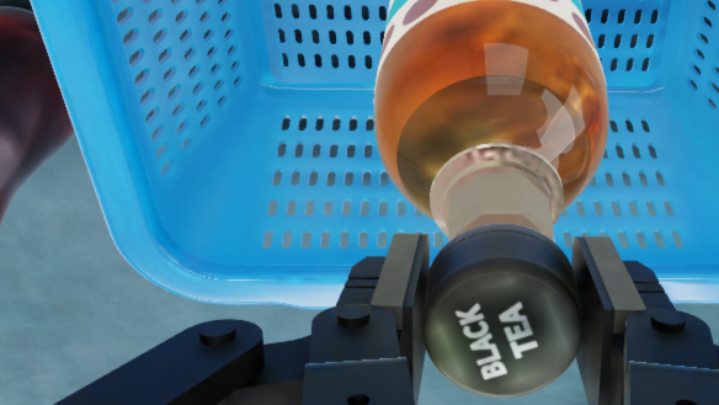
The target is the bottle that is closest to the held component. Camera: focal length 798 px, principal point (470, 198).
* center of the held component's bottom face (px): (500, 291)
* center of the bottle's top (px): (499, 249)
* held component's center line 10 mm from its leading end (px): (501, 317)
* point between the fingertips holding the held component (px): (501, 293)
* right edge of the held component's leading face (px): (576, 287)
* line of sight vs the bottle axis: 41°
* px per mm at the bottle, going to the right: 4.5
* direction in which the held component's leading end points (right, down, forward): [0.02, -0.38, 0.93]
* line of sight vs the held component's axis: 29°
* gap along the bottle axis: 18.8 mm
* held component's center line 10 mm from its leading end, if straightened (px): (503, 328)
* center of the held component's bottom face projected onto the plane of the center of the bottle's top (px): (497, 230)
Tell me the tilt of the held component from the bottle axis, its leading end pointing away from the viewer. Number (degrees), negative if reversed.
15
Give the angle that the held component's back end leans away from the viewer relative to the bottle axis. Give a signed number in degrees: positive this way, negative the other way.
-15
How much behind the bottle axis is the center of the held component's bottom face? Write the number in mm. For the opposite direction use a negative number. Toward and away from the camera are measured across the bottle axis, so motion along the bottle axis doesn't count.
-5.5
